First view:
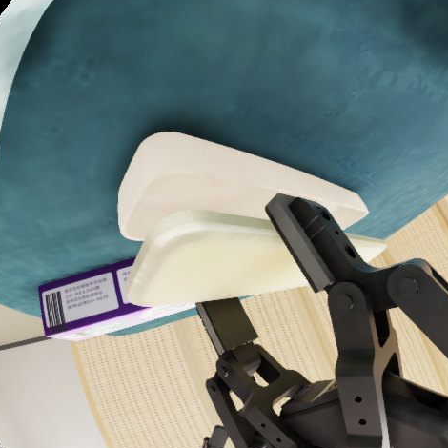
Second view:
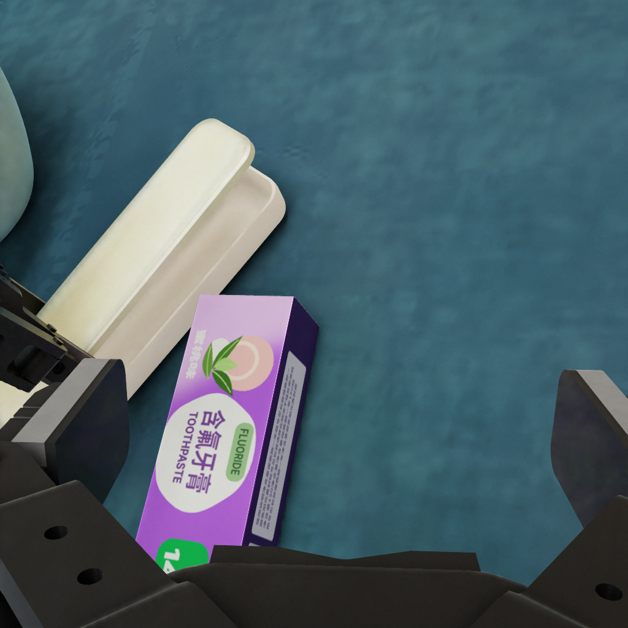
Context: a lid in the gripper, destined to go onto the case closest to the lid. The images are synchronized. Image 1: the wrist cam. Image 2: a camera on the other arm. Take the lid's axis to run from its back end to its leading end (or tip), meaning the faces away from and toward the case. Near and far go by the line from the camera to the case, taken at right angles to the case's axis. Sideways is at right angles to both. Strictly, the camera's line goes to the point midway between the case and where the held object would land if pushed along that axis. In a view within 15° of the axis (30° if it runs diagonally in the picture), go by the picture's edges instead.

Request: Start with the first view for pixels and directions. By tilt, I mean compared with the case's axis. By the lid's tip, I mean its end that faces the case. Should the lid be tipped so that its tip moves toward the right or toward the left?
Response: Its tip should move toward the right.
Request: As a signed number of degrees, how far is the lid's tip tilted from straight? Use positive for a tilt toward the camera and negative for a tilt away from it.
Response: -7°
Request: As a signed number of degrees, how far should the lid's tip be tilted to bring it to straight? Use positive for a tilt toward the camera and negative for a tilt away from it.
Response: +7°
